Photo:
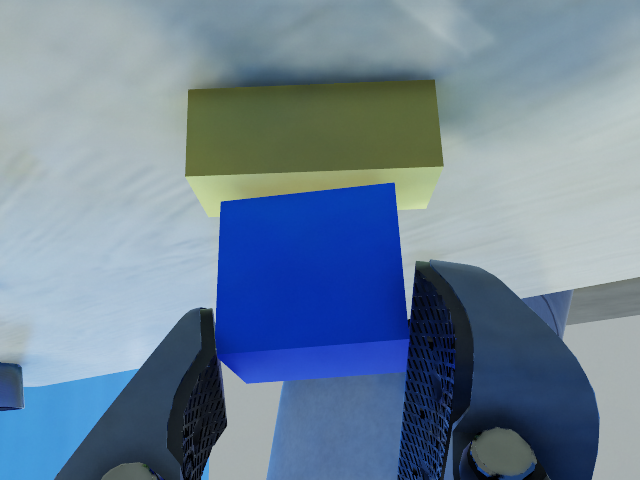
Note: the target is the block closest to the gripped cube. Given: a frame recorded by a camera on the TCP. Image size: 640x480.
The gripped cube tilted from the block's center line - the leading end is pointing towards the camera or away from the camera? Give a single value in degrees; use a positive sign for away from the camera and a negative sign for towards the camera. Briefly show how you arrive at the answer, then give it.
Leading end at (314, 219)
30 mm back along its center line: (318, 353)
If it were straight, that would be at (318, 356)
The difference has a component of 2.3 px towards the camera
At about 0.59 px/mm, that's 2.3 / 0.59 = 3.9 mm
Its back end leans asin(3.9 / 30) = 7° that way, so its leading end points away from the camera
Final answer: 7
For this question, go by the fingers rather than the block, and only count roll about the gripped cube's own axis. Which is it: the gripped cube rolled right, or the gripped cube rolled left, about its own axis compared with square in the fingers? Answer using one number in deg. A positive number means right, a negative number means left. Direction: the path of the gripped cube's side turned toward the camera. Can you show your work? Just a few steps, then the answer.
Across its leading end, its midline runs from (234, 228) to (397, 211)
Square in the fingers, that would run from (231, 222) to (397, 216)
So it's rolled about 9° left
Final answer: -9
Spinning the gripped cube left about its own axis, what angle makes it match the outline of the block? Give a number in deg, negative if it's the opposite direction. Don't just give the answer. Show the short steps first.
Across its leading end, its midline runs from (234, 228) to (397, 211)
Matched to the block, that would run from (231, 222) to (397, 216)
So it's rolled about 8° left
Final answer: -8
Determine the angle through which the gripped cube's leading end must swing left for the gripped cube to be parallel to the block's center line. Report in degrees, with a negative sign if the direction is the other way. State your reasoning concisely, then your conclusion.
Leading end at (314, 219)
30 mm back along its center line: (318, 353)
If it were straight, that would be at (318, 356)
The difference has a component of 0.1 px left
At about 4.91 px/mm, that's 0.1 / 4.91 = 0.0 mm
Its back end leans asin(0.0 / 30) = 0° that way
Final answer: 0
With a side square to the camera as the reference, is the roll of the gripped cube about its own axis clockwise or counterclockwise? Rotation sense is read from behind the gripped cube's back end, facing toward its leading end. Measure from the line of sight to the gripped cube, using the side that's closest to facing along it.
Counterclockwise
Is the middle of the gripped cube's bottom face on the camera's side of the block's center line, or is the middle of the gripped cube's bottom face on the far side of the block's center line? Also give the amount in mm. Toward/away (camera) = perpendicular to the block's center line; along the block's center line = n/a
2.6 mm to the far side
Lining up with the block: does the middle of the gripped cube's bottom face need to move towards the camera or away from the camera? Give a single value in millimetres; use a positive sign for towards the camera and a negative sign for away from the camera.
2.6
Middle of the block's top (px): (315, 194)
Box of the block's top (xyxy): [184, 166, 444, 217]
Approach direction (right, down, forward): [-0.03, -0.95, 0.30]
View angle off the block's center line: 68°
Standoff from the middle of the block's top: 5.0 mm
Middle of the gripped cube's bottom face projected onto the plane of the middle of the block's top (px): (313, 198)
